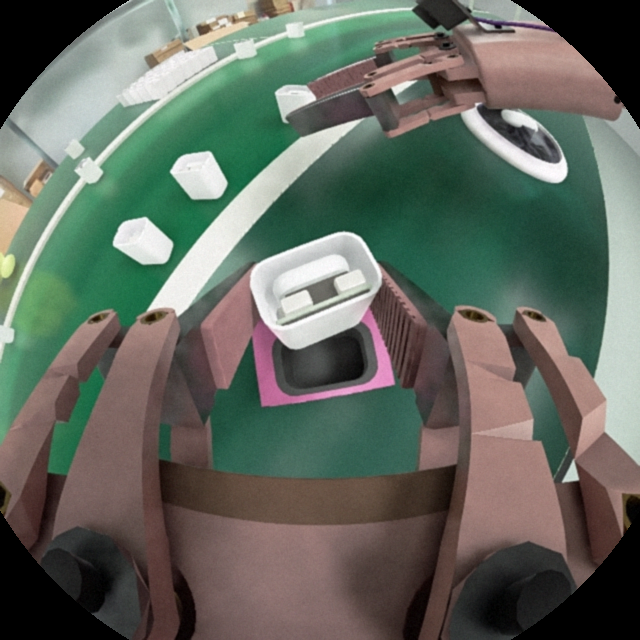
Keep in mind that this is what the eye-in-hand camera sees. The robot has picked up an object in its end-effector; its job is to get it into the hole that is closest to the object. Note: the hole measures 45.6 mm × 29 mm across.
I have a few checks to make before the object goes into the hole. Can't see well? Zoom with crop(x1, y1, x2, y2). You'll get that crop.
crop(200, 280, 400, 480)
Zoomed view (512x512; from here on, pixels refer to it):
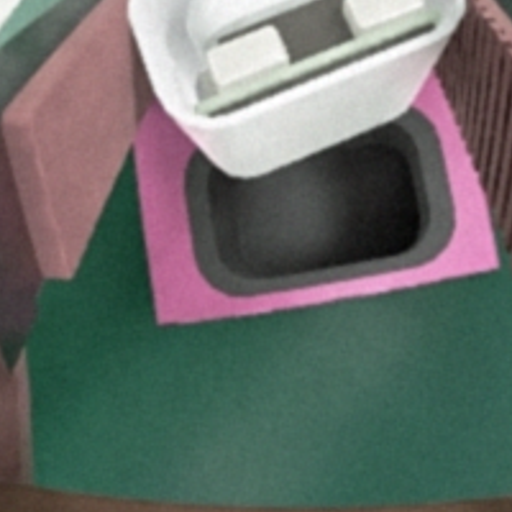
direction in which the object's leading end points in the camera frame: [0.01, 0.26, 0.96]
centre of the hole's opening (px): (316, 199)

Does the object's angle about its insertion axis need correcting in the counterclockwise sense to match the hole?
No.
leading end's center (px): (301, 88)
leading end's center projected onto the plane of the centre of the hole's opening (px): (307, 102)
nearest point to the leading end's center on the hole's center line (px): (311, 194)

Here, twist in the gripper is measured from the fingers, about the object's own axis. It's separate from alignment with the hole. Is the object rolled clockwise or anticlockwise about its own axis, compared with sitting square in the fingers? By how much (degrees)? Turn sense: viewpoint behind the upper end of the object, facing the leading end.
22.8° anticlockwise

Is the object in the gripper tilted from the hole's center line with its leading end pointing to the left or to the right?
left

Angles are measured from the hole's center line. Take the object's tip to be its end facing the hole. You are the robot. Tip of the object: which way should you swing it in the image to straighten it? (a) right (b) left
a
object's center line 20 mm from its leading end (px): (299, 55)

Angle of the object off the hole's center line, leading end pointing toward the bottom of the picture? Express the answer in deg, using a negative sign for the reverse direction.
1.3
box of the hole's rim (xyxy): [207, 121, 430, 278]

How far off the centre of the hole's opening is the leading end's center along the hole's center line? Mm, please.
Can't tell exactly when looking along the axis: roughly 4 to 19 mm. A side view would help.

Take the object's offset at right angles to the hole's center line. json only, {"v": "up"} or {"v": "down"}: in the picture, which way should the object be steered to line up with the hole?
{"v": "down"}
